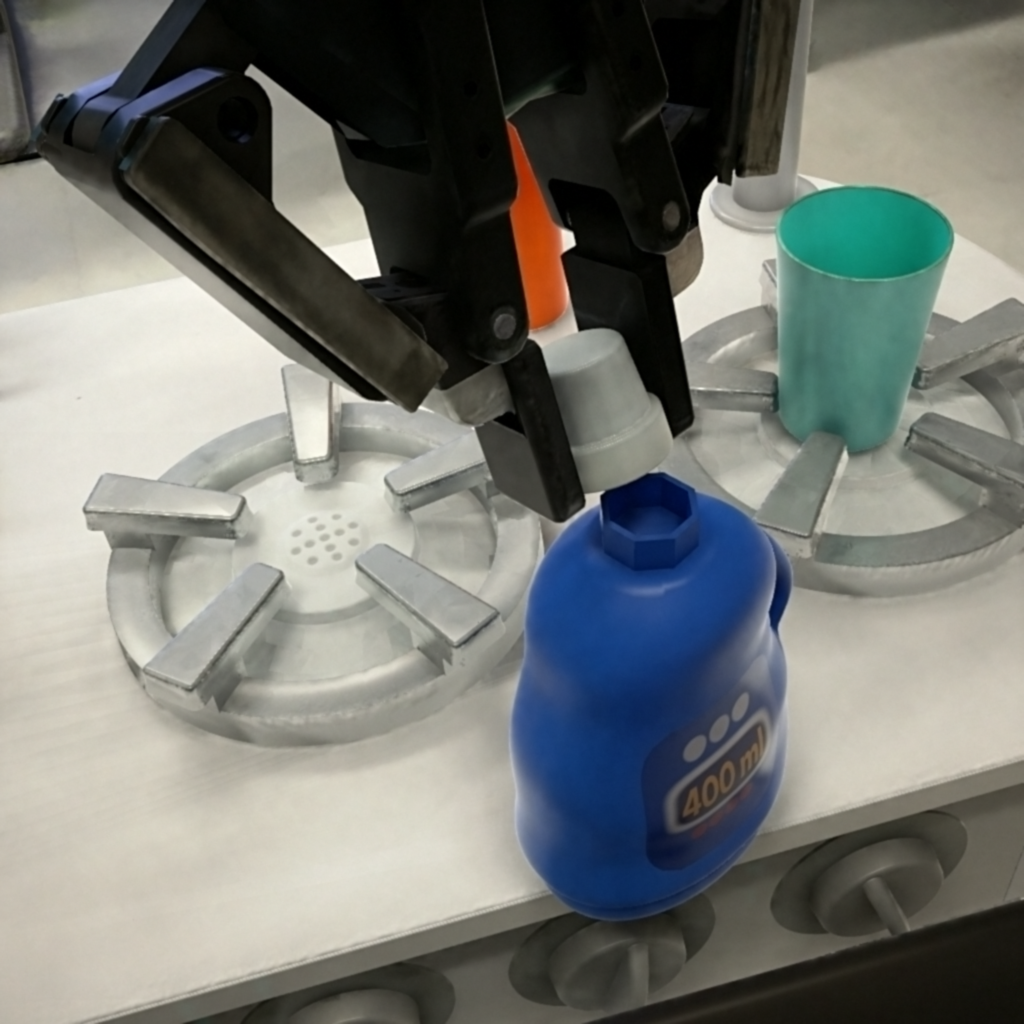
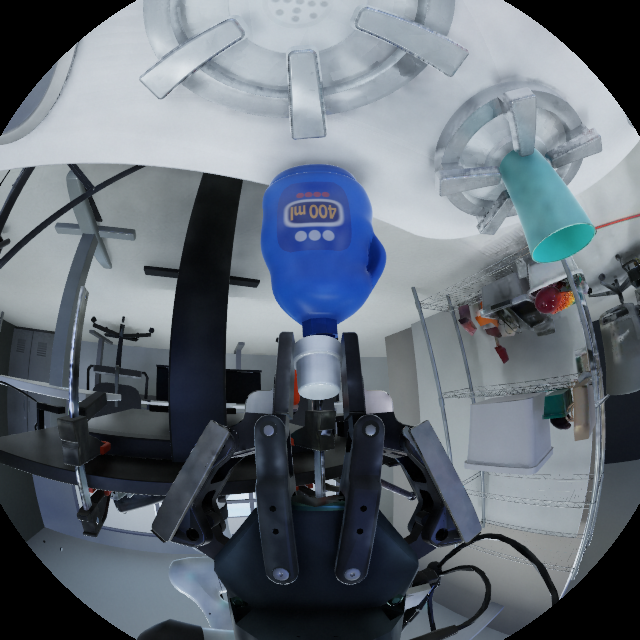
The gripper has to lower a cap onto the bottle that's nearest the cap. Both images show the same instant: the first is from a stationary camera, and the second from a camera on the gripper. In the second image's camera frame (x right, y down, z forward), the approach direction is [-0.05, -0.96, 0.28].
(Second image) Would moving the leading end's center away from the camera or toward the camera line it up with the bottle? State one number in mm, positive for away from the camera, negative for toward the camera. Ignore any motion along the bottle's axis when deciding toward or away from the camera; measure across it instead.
8
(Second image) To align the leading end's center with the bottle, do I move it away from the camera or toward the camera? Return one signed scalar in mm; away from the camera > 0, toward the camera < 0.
8
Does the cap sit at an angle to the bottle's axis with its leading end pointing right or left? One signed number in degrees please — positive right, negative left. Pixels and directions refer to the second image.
0
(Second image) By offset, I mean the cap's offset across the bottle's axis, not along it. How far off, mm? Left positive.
2 mm
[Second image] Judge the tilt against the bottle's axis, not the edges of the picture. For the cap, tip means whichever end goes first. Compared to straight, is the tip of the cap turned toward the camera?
No
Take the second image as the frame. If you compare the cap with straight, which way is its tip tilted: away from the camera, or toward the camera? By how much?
Away from the camera, 23 degrees
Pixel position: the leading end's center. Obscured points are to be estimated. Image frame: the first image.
(610, 461)
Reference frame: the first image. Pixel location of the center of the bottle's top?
(649, 505)
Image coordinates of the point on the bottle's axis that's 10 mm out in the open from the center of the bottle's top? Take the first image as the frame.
(649, 467)
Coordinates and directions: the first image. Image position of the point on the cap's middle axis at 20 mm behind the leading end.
(578, 367)
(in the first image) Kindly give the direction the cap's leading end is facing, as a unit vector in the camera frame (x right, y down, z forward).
[0.33, 0.84, 0.42]
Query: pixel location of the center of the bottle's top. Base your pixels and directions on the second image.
(320, 337)
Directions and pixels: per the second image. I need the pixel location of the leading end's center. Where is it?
(317, 349)
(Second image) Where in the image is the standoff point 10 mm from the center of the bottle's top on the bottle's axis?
(321, 355)
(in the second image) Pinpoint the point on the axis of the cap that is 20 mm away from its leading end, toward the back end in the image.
(319, 385)
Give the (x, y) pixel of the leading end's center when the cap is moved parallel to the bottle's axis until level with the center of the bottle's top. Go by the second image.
(316, 334)
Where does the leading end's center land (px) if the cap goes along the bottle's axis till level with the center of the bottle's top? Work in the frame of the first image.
(611, 490)
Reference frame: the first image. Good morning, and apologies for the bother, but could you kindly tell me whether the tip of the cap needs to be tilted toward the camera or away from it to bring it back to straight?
Away
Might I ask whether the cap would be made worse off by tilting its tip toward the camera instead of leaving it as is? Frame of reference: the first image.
Yes
